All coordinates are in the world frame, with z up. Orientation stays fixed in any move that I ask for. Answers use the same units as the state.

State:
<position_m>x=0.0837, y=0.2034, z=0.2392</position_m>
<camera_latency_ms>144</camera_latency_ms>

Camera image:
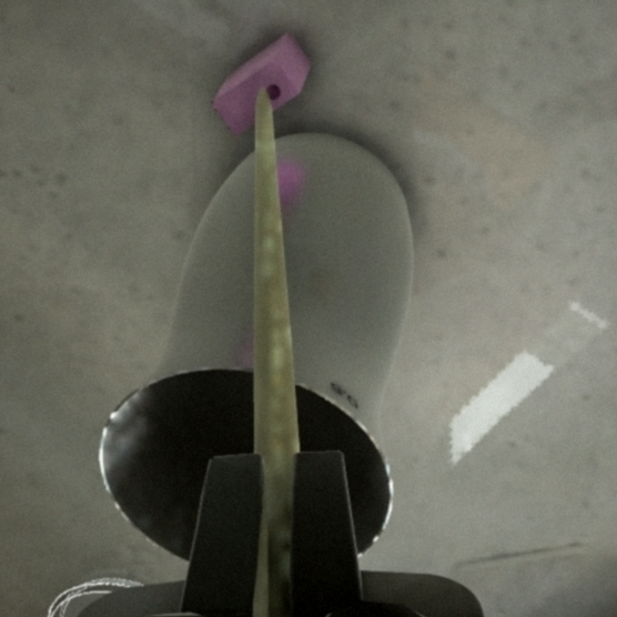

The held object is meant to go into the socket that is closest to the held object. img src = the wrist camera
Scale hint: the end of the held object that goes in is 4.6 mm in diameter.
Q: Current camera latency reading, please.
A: 144 ms
